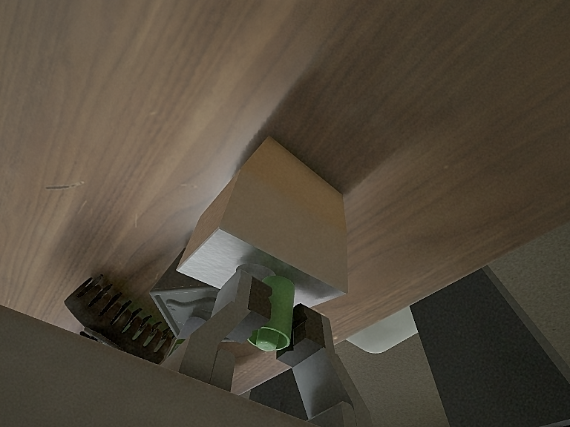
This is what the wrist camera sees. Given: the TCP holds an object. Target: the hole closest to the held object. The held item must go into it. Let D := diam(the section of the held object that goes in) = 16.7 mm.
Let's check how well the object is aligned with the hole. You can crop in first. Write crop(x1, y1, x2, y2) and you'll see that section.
crop(190, 220, 330, 360)
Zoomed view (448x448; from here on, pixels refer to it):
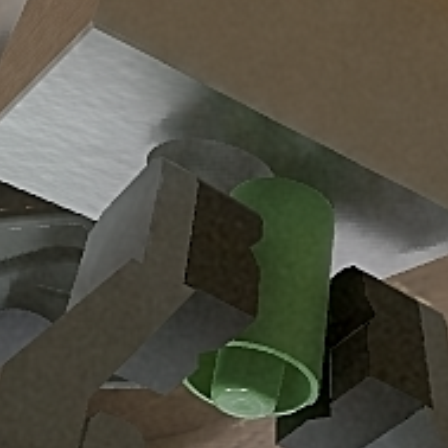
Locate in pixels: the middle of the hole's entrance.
(210, 173)
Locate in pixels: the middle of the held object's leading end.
(280, 212)
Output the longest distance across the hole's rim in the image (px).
131 px
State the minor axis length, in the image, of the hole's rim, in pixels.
62 px
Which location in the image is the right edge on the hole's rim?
(274, 185)
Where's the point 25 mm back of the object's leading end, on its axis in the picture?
(245, 387)
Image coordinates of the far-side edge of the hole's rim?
(207, 202)
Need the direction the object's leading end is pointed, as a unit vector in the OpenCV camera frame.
[0.14, -0.61, 0.78]
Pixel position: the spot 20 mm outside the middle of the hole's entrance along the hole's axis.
(177, 316)
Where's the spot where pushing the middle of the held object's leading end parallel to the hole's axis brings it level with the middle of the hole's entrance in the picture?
(283, 194)
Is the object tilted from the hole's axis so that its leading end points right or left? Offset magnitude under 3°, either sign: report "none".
none
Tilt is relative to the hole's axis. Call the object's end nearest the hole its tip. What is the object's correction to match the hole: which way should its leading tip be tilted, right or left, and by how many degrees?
Left, 2.0 degrees
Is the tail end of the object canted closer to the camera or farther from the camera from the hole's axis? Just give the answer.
Closer
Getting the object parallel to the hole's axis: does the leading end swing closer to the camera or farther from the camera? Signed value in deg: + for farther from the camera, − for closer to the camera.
-10.1
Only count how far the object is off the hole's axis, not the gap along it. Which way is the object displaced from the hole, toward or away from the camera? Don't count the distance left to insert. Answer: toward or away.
away
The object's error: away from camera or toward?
Away from the camera.
